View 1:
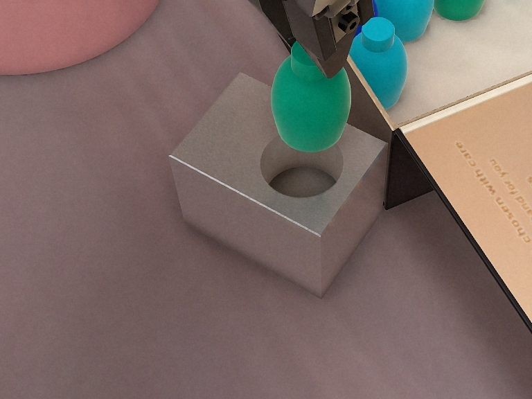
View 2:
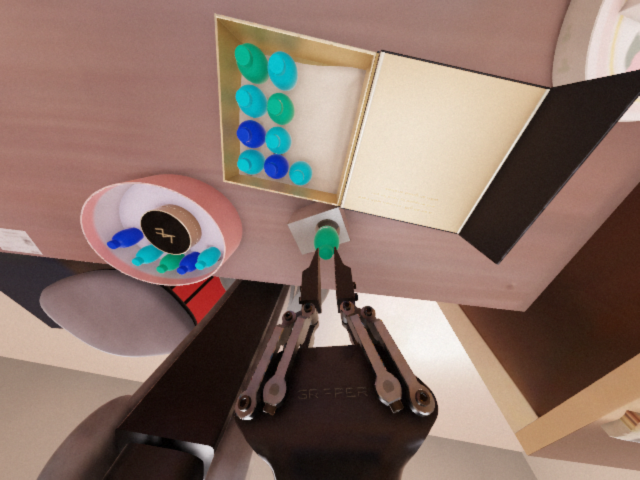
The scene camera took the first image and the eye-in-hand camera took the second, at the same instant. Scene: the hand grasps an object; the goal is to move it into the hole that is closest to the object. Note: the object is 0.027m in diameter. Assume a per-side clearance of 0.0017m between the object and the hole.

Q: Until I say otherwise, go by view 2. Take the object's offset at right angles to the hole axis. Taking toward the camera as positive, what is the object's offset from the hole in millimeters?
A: 4 mm
